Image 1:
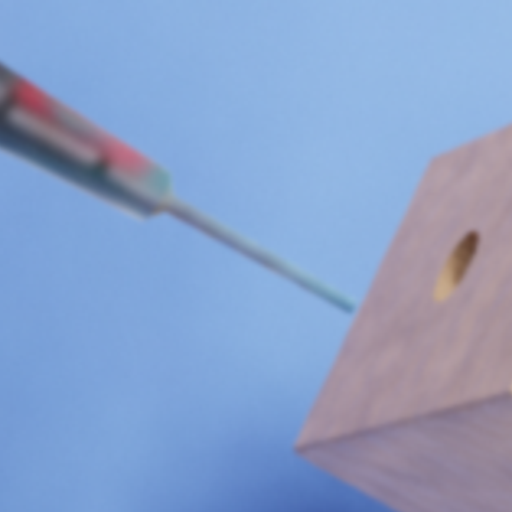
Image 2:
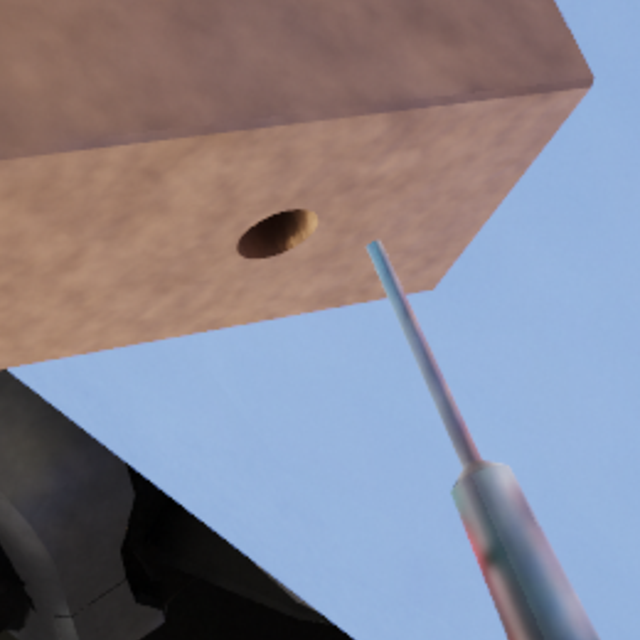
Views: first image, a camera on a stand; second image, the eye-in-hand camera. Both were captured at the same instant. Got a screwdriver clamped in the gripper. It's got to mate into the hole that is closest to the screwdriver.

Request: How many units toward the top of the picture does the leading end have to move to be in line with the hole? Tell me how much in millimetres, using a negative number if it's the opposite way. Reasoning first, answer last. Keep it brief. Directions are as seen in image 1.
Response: Leading end at (353, 307), hole at (456, 266)
Gap along the axis ≈ 5.6 mm
Pushed straight in, it lands at (408, 340)
Its miss has a component of 87.6 px toward the bottom of the picture
Scale that way ≈ 11.74 px/mm
Offset = 87.6 / 11.74 = 7.5 mm
Final answer: 7.5
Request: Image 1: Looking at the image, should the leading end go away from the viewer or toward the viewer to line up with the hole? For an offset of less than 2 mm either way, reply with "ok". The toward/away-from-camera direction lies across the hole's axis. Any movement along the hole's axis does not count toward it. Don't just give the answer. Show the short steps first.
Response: Image 1: leading end at (353, 307), hole at (456, 266)
Image 2: leading end at (373, 244), hole at (276, 234)
Let g be the gap along the axis, d the offset away from image 1's camera, and s the offset downward in image 1
s ≈ 7.5 mm
In image 1 it looks 5.7 mm out along the axis: 0.96 g + 0.28 d = 5.7
In image 2 it looks 6.2 mm across the axis (right is positive): 0.68 d + 0.74 s = 6.2
Solving: g = 5.7 mm, d = 1.0 mm
Final answer: ok
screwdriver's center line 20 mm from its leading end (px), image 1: (148, 192)
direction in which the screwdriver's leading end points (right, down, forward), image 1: [0.81, 0.46, 0.36]
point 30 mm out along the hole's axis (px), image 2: (426, 596)
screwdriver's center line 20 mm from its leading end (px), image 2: (484, 489)
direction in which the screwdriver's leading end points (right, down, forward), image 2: [-0.37, -0.85, 0.38]
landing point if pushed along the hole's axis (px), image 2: (345, 180)
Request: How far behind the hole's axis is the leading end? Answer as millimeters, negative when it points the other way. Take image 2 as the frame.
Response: -4.1
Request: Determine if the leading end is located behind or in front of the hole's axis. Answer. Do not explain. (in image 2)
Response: in front
